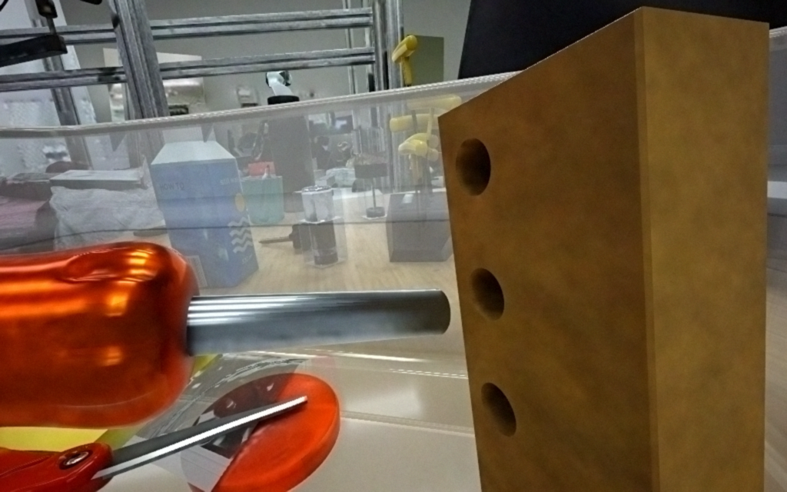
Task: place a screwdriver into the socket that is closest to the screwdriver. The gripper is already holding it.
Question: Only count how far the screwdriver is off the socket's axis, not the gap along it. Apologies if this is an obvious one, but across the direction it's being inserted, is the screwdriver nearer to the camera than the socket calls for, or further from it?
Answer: further
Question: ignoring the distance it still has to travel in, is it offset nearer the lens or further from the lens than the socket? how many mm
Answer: further from the lens, 1.7 mm
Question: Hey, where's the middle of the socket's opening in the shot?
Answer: [485, 294]
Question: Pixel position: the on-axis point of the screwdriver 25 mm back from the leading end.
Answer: [328, 317]
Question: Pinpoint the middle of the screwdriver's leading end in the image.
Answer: [440, 311]
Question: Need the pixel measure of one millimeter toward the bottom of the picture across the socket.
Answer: 4.4
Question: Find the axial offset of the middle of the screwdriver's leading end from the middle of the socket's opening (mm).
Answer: 11.7 mm
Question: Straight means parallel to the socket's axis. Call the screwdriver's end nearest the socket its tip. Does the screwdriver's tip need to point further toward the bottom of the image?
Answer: No
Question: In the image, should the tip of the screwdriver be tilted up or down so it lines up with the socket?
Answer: up
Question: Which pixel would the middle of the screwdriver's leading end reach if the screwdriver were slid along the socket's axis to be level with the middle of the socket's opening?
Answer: [482, 298]
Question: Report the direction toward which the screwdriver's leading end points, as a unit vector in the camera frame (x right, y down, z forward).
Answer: [0.93, 0.02, 0.36]
